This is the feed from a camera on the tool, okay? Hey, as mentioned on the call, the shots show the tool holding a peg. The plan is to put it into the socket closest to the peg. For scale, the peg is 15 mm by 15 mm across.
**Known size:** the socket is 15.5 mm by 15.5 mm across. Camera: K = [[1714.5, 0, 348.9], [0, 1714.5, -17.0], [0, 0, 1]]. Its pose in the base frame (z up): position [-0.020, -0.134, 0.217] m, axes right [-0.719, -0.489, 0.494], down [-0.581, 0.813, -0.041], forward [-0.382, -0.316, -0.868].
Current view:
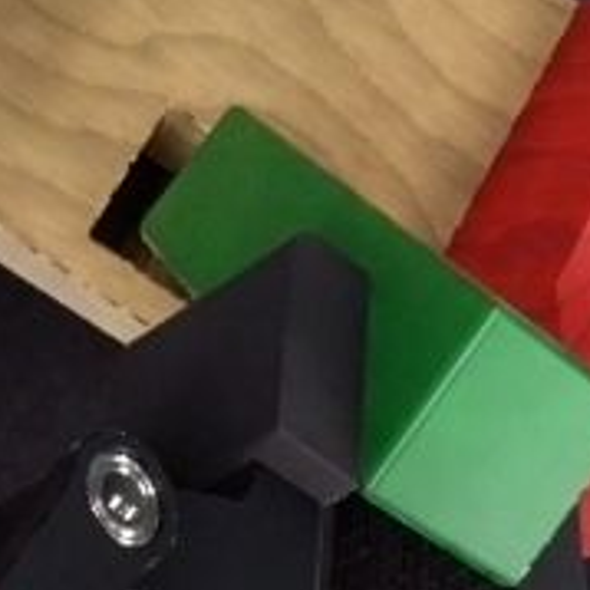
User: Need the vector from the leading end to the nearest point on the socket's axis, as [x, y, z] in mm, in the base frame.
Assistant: [-2.4, 0.3, 0.0]

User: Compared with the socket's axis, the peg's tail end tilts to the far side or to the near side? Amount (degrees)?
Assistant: 4° to the near side

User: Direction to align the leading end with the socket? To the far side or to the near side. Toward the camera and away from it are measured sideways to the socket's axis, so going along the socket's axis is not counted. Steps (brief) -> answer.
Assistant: Leading end at (241,205), socket at (188,209)
Gap along the axis ≈ 15.9 mm
Pushed straight in, it lands at (172,194)
Its miss has a component of 18.8 px to the near side
Scale that way ≈ 9.02 px/mm
Offset = 18.8 / 9.02 = 2.1 mm
Answer: far side

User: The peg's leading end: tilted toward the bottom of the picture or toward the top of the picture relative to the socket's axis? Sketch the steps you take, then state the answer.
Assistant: Leading end at (241,205)
50 mm back along its center line: (481,427)
If it were straight, that would be at (566,258)
The difference has a component of 180.3 px toward the bottom of the picture
At about 15.16 px/mm, that's 180.3 / 15.16 = 11.9 mm
Its tail end leans asin(11.9 / 50) = 14° that way, so its leading end points toward the top of the picture
Answer: up

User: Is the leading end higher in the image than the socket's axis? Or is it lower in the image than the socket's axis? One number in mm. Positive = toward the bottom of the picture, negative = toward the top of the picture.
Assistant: -1.2

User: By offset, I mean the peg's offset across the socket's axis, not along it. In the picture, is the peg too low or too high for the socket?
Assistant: It's too high in the picture.

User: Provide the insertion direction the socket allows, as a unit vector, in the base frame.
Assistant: [0.00, 0.00, -1.00]

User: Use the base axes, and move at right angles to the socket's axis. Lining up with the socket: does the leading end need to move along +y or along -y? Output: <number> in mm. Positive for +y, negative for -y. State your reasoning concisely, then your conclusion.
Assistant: Move toward the bottom of the picture ≈ 1.2 mm, along [-0.39, 0.92, 0.00]
Move to the far side ≈ 2.1 mm, along [-0.92, -0.39, 0.00]
y: 1.2 × 0.92 + 2.1 × -0.39 = 0.3 mm
Answer: 0.3

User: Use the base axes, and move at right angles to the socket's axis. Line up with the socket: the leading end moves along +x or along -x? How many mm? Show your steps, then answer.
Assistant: Move toward the bottom of the picture ≈ 1.2 mm, along [-0.39, 0.92, 0.00]
Move to the far side ≈ 2.1 mm, along [-0.92, -0.39, 0.00]
x: 1.2 × -0.39 + 2.1 × -0.92 = -2.4 mm
Answer: 2.4 mm -x

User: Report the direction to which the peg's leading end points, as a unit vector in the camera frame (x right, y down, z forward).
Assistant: [-0.38, -0.18, 0.91]

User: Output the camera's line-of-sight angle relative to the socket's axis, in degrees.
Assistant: 25
